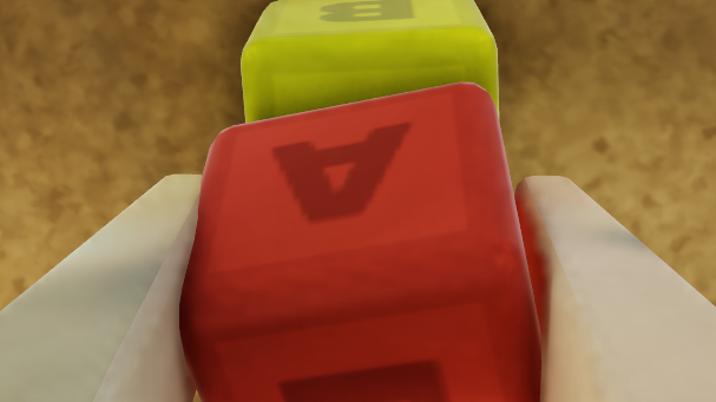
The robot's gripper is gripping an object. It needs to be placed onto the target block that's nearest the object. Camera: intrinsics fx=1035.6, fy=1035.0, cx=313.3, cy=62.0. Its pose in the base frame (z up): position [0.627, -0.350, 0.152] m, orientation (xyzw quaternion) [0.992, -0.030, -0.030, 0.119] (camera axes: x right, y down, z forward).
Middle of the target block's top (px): (373, 161)
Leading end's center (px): (375, 208)
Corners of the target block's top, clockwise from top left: (244, 50), (491, 37), (497, 268), (262, 277)
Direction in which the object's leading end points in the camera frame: [0.06, -0.47, 0.88]
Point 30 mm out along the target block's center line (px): (374, 255)
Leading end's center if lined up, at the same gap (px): (373, 184)
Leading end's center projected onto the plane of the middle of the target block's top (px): (375, 184)
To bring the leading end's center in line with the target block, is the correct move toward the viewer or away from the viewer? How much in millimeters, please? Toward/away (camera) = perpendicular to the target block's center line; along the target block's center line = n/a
Toward, 3.2 mm
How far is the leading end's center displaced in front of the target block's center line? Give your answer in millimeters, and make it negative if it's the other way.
-3.2
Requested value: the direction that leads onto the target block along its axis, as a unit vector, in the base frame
[0.00, 0.00, -1.00]
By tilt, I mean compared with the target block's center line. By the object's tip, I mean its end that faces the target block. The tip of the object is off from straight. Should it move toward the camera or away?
away
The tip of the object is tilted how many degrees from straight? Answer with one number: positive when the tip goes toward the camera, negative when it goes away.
+14°
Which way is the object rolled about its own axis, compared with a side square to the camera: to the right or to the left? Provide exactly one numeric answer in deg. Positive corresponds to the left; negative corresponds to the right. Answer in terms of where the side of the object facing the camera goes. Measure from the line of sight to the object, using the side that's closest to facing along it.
13
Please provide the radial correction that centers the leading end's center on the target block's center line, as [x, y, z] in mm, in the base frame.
[-0.1, 3.2, 0.0]
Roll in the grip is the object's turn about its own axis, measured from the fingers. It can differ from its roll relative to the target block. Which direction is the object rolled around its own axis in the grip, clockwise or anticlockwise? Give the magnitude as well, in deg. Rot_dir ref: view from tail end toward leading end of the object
Anticlockwise, 13°
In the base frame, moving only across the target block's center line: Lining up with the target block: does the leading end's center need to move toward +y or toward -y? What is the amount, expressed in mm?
+y, 3.2 mm
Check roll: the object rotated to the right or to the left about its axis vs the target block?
Left
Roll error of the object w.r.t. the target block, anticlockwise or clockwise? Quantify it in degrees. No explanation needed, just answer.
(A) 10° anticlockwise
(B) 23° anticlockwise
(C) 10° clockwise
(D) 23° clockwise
A
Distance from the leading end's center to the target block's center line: 3.2 mm
